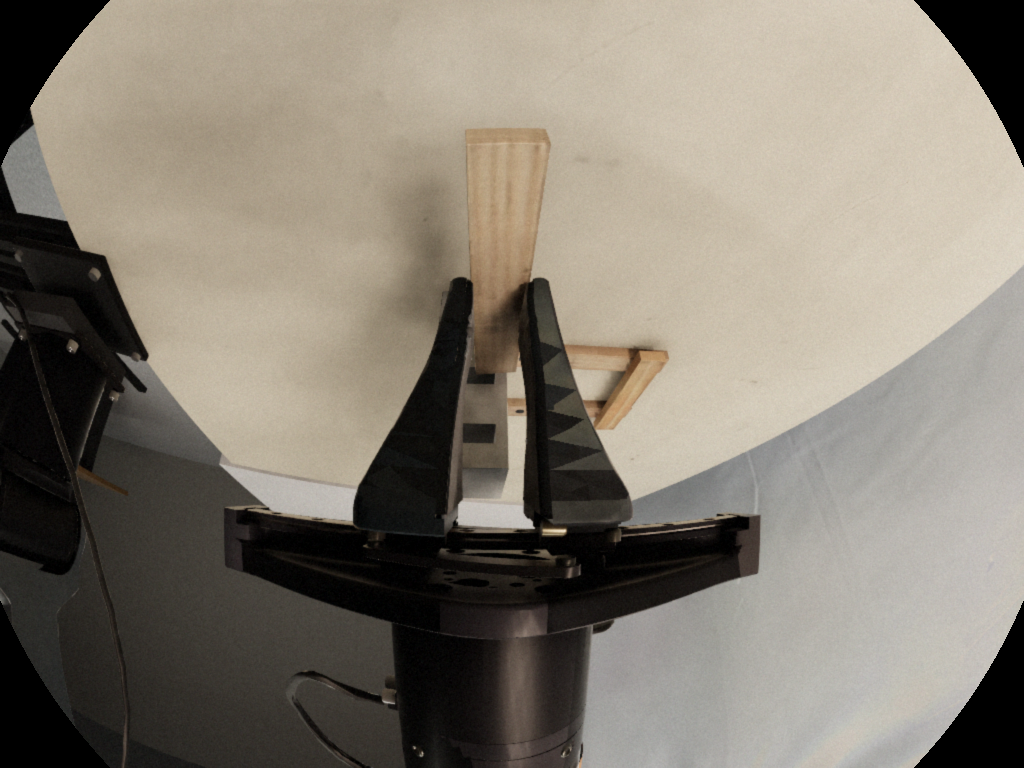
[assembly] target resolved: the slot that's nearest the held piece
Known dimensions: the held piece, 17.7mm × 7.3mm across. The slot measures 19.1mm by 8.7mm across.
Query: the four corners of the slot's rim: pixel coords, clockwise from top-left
[453, 366], [495, 367], [495, 384], [452, 383]
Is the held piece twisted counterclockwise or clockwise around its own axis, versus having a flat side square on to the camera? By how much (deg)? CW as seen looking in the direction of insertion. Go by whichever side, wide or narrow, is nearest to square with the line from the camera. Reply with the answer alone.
Counterclockwise, 7 degrees
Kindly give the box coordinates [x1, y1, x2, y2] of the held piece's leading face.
[474, 357, 516, 375]
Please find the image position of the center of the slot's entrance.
[474, 375]
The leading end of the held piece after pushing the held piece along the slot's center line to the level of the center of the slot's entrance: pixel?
[495, 370]
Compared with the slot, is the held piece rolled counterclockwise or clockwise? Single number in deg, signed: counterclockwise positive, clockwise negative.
5
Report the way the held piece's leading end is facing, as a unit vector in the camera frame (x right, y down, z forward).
[-0.06, 0.41, 0.91]
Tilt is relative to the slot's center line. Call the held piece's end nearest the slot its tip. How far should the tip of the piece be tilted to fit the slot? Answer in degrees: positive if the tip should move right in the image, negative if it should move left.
-2°
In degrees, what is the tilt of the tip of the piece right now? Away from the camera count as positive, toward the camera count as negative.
+6°
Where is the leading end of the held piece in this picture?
[495, 366]
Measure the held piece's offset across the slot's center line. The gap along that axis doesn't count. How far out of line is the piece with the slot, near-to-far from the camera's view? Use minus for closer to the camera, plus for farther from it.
+3.0 mm
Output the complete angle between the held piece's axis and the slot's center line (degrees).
6 degrees
